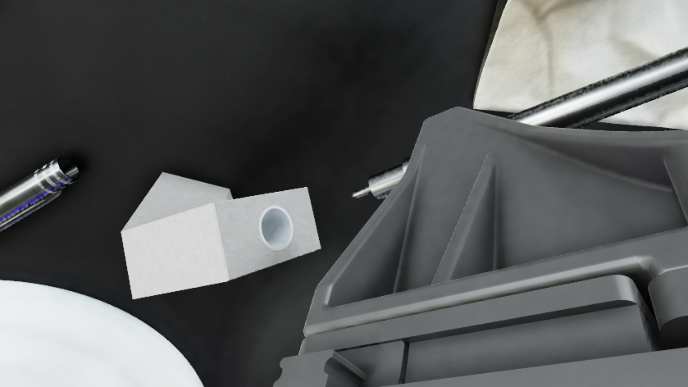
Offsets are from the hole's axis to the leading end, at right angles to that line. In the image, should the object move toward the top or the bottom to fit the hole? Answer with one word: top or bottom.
bottom
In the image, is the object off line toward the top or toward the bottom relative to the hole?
Toward the top
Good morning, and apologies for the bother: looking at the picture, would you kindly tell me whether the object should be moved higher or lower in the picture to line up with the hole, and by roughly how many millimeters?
Lower, by 3.7 mm
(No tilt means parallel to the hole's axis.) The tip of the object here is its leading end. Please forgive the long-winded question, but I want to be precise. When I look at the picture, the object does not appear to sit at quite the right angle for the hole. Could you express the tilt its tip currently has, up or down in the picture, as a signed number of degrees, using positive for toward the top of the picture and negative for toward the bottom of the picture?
-5°
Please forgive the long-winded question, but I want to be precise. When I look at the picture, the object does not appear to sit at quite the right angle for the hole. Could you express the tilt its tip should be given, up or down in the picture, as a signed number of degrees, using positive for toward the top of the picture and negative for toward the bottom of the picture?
+5°
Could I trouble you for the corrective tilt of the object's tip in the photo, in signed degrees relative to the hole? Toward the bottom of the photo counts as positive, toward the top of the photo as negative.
-5°
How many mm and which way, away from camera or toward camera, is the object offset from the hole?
8.1 mm away from the camera.
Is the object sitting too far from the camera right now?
Yes
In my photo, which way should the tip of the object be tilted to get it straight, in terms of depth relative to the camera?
Away from the camera
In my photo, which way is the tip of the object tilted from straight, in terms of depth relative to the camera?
Toward the camera
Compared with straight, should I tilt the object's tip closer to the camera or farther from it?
Farther from the camera.
